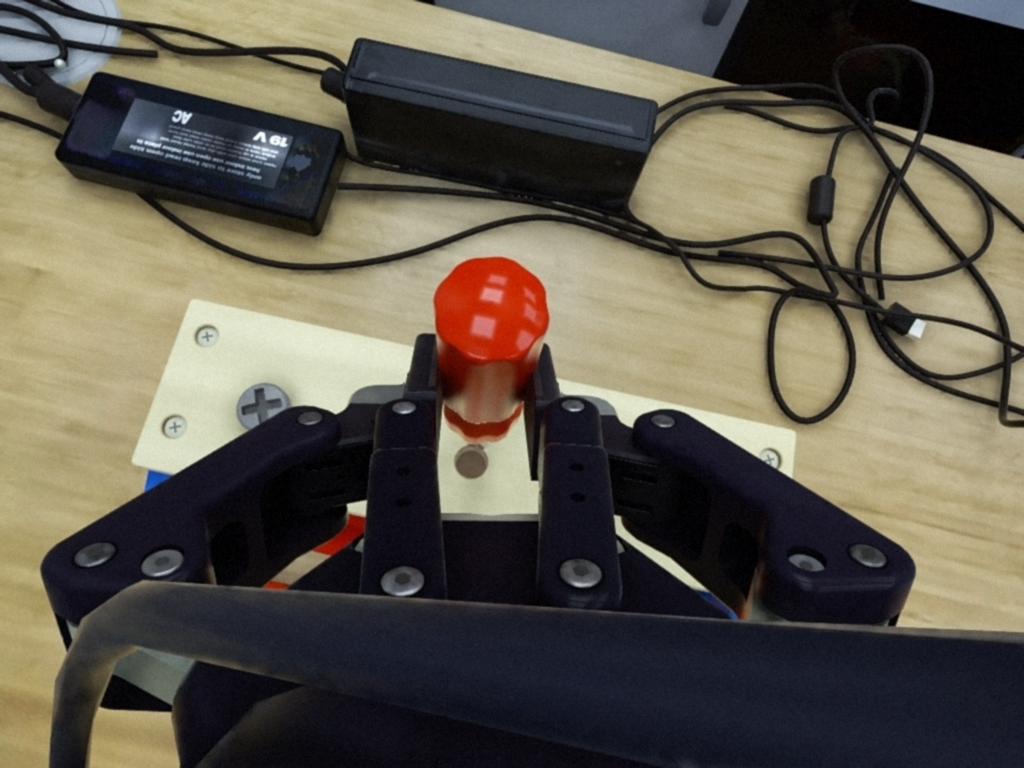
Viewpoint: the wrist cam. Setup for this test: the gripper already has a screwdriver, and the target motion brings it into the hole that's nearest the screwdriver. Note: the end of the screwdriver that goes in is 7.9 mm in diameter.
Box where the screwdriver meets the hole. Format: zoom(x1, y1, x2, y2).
zoom(430, 380, 550, 500)
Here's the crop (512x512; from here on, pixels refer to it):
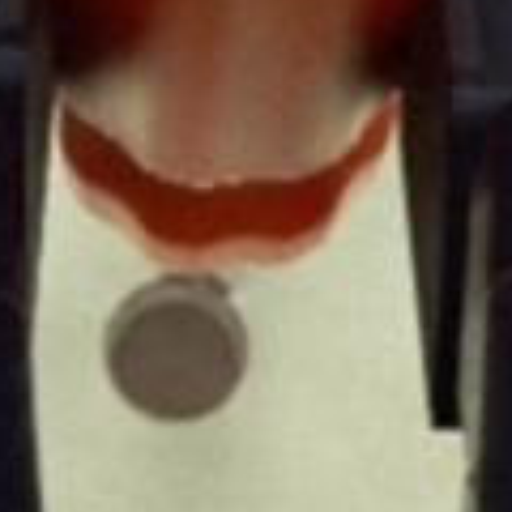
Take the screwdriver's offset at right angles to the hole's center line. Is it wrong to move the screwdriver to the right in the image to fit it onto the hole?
Yes
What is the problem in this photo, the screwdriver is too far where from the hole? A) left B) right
B
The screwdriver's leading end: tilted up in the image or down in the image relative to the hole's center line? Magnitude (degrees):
down, 1 deg
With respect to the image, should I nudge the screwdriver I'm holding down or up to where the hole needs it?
down
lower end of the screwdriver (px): (204, 267)
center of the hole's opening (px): (175, 349)
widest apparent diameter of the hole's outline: 135 px
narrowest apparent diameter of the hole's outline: 132 px
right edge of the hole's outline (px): (243, 350)
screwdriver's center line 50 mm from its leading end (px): (219, 119)
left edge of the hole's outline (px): (107, 348)
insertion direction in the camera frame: [-0.07, 0.28, 0.96]
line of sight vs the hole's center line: 10 deg
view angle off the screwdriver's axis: 13 deg
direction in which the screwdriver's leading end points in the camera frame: [-0.07, 0.30, 0.95]
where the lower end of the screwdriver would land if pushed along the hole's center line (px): (204, 271)
